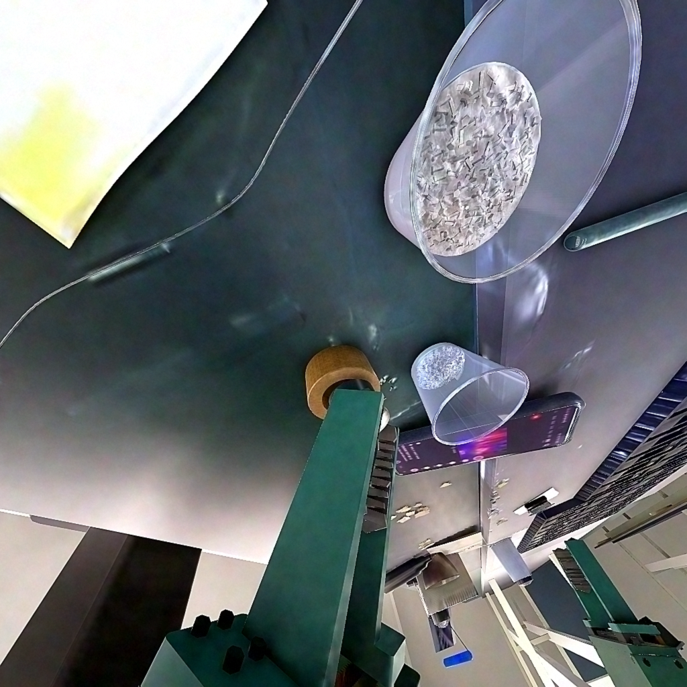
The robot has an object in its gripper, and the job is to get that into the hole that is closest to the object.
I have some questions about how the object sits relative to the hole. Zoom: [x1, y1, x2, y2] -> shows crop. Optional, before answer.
[290, 340, 400, 450]
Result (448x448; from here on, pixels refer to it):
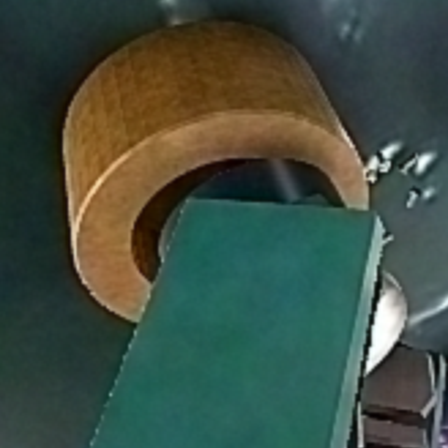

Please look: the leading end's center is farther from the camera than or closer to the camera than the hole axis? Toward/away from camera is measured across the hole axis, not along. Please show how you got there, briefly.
Leading end at (248, 222), hole at (226, 231)
Gap along the axis ≈ 2.2 mm
Pushed straight in, it lands at (245, 212)
Its miss has a component of 12.8 px closer to the camera
Scale that way ≈ 4.52 px/mm
Offset = 12.8 / 4.52 = 2.8 mm
Final answer: closer

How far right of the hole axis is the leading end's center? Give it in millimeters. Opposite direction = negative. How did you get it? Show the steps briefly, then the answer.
Leading end at (248, 222), hole at (226, 231)
Gap along the axis ≈ 2.2 mm
Pushed straight in, it lands at (245, 212)
Its miss has a component of 23.6 px right
Scale that way ≈ 6.57 px/mm
Offset = 23.6 / 6.57 = 3.6 mm
Final answer: 3.6

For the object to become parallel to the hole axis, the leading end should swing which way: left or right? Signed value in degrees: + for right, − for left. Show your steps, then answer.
Leading end at (248, 222)
10 mm back along its center line: (271, 277)
If it were straight, that would be at (266, 275)
The difference has a component of 4.3 px right
At about 7.17 px/mm, that's 4.3 / 7.17 = 0.6 mm
Its back end leans asin(0.6 / 10) = 3° that way, so its leading end points left
Final answer: 3

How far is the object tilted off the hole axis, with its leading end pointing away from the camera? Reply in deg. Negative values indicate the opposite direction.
-5

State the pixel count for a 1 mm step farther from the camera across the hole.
4.5

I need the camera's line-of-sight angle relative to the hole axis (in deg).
48

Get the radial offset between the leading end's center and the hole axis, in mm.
4.6
